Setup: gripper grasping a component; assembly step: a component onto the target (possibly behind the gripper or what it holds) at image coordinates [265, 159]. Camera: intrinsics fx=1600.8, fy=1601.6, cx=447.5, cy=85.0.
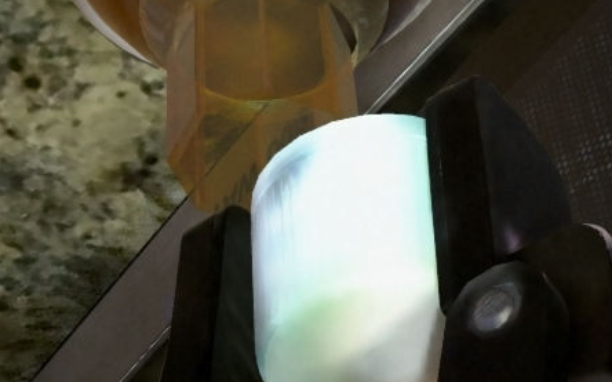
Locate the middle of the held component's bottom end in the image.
(375, 199)
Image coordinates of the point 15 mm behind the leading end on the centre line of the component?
(388, 295)
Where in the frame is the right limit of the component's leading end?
(497, 186)
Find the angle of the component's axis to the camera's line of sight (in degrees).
49°
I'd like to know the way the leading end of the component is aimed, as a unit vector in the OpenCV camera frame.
[-0.13, -0.69, 0.71]
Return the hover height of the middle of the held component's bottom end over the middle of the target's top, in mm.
11.9 mm
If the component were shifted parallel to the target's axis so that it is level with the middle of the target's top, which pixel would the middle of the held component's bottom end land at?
(366, 134)
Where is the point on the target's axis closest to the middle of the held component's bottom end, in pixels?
(269, 225)
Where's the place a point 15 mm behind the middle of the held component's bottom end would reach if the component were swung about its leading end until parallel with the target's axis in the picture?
(387, 291)
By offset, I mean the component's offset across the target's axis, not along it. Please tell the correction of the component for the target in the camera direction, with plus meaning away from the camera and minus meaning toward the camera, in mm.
+2.7 mm
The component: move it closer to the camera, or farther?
Farther
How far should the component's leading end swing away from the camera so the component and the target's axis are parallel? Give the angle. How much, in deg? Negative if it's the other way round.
3
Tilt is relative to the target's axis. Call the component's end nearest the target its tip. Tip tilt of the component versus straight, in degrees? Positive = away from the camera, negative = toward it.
-3°
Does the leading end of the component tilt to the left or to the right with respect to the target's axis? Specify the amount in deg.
0°
